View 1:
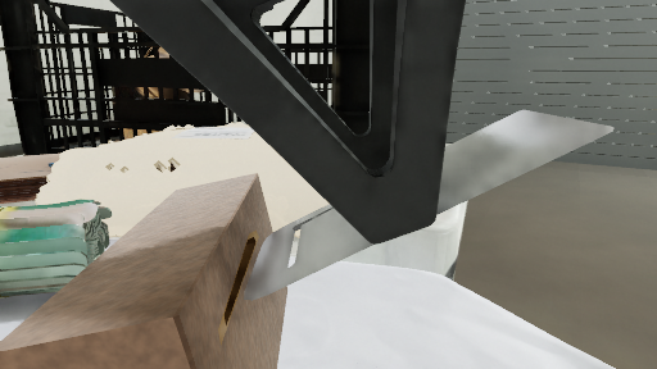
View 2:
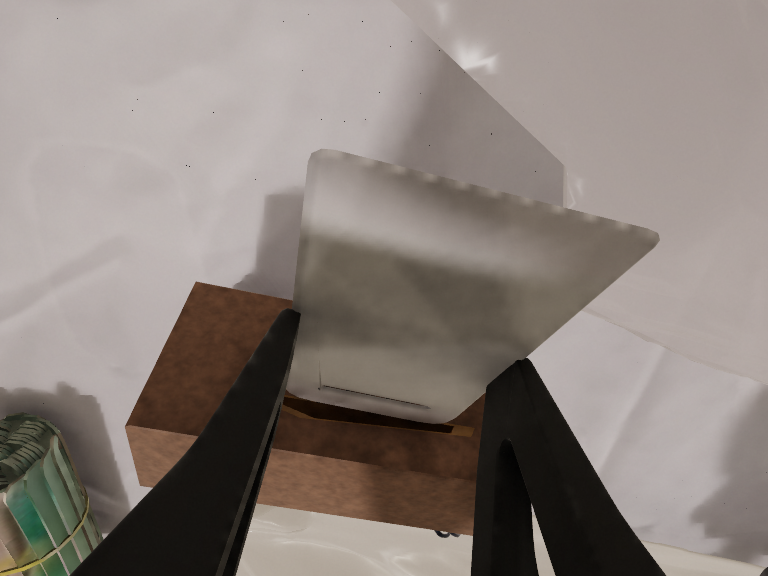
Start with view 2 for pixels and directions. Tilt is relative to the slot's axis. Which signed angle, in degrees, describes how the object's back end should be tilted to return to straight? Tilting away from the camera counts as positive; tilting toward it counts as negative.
+15°

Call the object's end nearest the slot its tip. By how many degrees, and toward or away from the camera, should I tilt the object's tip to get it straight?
15 degrees, toward the camera.

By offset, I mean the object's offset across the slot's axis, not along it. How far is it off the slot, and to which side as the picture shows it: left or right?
1.5 mm to the left
